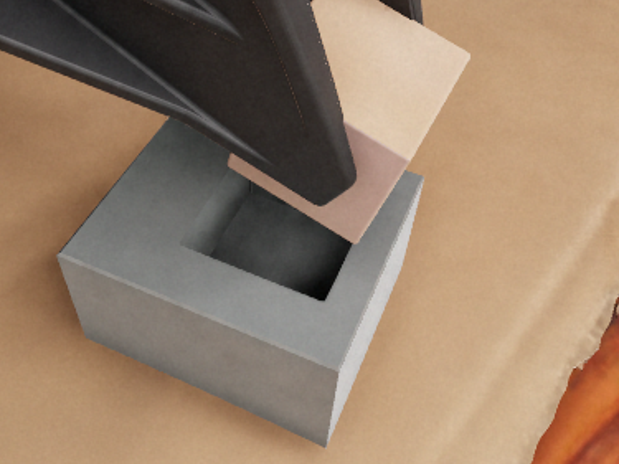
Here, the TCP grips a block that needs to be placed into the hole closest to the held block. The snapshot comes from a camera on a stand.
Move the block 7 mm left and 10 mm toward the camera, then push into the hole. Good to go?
No. Tilt the block's back end 12° left and 7° away from the camera, pivoting on its lower end. Twist it 4° counterclockwise, as seen from its back end. Then make that move, and slide it straight in.

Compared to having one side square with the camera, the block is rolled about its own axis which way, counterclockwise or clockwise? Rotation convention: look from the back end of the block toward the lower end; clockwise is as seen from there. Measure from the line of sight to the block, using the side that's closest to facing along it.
Clockwise

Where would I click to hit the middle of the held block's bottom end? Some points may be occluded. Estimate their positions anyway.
(324, 155)

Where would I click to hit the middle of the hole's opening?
(283, 214)

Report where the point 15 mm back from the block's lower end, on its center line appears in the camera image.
(346, 110)

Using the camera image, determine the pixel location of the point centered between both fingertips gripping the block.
(380, 131)

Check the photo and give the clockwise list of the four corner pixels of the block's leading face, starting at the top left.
(297, 75), (414, 145), (355, 246), (225, 166)

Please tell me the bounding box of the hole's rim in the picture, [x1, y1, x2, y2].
[177, 140, 380, 302]

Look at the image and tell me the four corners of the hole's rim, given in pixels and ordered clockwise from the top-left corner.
(249, 140), (380, 186), (324, 302), (177, 244)

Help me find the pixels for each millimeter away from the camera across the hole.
4.0

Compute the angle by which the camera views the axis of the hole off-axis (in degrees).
38°

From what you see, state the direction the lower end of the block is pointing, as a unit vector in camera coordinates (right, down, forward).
[-0.26, 0.53, 0.81]

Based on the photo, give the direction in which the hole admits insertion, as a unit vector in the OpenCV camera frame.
[-0.06, 0.66, 0.75]

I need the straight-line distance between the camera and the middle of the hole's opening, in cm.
14.6 cm

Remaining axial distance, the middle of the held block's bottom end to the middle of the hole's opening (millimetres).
6 mm

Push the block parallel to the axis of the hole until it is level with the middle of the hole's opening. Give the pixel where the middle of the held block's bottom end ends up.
(322, 176)

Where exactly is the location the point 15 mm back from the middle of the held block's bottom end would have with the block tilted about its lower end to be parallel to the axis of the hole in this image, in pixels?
(330, 100)
